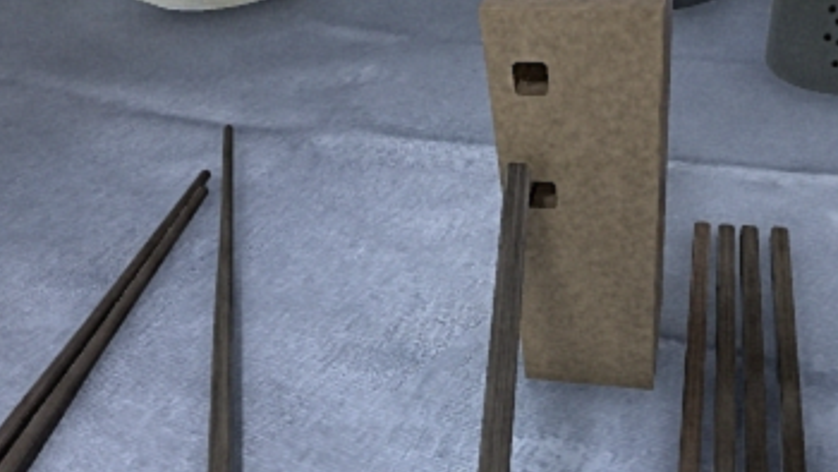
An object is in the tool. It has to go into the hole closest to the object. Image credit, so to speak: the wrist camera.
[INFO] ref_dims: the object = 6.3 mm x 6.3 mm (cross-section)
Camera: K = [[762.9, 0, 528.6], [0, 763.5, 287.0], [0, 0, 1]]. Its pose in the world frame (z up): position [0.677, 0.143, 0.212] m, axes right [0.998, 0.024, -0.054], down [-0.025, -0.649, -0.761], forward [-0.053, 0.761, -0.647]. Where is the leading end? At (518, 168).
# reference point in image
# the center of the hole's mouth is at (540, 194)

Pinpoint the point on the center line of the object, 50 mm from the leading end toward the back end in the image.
(504, 343)
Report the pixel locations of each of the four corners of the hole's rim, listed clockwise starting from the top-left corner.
(523, 180), (555, 181), (557, 209), (526, 207)
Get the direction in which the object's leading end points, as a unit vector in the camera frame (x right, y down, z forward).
[0.05, -0.83, 0.56]
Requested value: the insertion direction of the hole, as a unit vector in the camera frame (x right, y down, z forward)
[0.20, -0.64, 0.74]
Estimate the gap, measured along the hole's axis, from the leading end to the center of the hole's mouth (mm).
3.1 mm
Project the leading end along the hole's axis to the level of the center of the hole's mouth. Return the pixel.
(520, 161)
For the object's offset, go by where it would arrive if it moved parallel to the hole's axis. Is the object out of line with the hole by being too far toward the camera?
Yes
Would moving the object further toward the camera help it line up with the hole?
No
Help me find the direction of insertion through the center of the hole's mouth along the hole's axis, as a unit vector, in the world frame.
[0.17, 0.98, 0.00]
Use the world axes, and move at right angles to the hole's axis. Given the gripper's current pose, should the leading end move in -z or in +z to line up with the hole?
-z
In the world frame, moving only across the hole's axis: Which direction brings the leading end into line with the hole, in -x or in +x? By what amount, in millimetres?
+x, 4.6 mm
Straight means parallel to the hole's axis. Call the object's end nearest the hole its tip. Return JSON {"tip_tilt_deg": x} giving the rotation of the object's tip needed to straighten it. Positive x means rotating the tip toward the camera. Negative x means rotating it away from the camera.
{"tip_tilt_deg": -12}
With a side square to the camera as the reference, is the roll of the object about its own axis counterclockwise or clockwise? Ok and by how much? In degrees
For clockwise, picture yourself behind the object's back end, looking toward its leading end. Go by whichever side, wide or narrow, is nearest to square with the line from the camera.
Unclear from this view: probably between 6° clockwise and 23° counterclockwise. A closer look or another angle would help.
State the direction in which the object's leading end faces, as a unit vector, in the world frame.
[0.04, 0.96, 0.26]
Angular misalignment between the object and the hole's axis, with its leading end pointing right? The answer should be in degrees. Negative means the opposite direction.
-12
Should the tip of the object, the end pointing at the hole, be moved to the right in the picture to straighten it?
Yes
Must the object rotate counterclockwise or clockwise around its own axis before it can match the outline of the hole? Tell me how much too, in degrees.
Unclear from this view: somewhere between 5° counterclockwise and 33° counterclockwise. A closer look or another angle would help.
